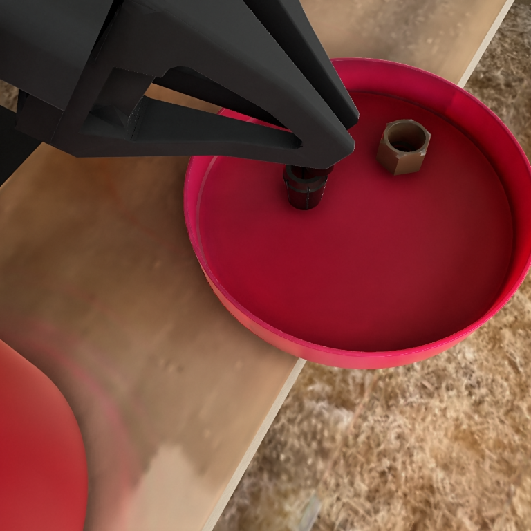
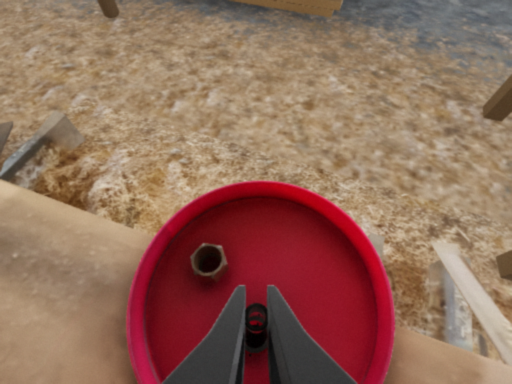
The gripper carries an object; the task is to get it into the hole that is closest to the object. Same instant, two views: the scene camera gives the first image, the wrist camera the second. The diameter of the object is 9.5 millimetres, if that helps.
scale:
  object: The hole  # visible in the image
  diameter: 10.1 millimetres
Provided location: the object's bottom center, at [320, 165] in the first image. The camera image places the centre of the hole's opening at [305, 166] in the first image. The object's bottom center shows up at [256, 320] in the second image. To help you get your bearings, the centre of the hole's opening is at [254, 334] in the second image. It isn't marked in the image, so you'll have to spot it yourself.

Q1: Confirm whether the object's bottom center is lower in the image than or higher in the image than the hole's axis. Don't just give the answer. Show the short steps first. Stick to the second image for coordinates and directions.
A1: Bottom at [256, 320], hole at [254, 334]
Gap along the axis ≈ 2.9 mm
Pushed straight in, it lands at [256, 321]
Its miss has a component of 12.9 px toward the top of the picture
Scale that way ≈ 2.66 px/mm
Offset = 12.9 / 2.66 = 4.8 mm
=> Higher
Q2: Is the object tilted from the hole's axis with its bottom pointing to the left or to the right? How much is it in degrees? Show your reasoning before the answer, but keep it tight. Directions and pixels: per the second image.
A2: Bottom at [256, 320]
10 mm back along its center line: [256, 318]
If it were straight, that would be at [255, 317]
The difference has a component of 0.6 px to the right
At about 2.62 px/mm, that's 0.6 / 2.62 = 0.2 mm
Its top leans asin(0.2 / 10) = 1° that way, so its bottom points to the left
=> Left, 1°
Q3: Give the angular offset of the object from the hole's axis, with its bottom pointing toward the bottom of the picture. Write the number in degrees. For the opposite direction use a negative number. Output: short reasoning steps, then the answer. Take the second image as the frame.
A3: Bottom at [256, 320]
10 mm back along its center line: [256, 318]
If it were straight, that would be at [255, 317]
The difference has a component of 0.4 px toward the bottom of the picture
At about 2.86 px/mm, that's 0.4 / 2.86 = 0.1 mm
Its top leans asin(0.1 / 10) = 1° that way, so its bottom points toward the top of the picture
=> -1
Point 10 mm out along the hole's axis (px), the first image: [306, 148]
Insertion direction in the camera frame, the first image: [0.04, 0.43, 0.90]
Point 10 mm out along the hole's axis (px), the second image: [254, 332]
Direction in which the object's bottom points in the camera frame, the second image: [-0.01, 0.50, 0.87]
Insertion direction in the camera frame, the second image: [0.02, 0.51, 0.86]
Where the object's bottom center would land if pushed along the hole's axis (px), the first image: [319, 170]
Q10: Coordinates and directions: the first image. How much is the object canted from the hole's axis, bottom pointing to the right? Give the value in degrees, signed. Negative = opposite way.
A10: +1
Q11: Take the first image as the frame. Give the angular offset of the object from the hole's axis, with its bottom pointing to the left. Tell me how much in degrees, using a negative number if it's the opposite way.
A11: -1
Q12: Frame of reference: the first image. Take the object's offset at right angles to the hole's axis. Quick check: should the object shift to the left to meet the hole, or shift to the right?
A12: It should shift to the left.
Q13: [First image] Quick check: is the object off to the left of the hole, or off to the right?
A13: It's off to the right.
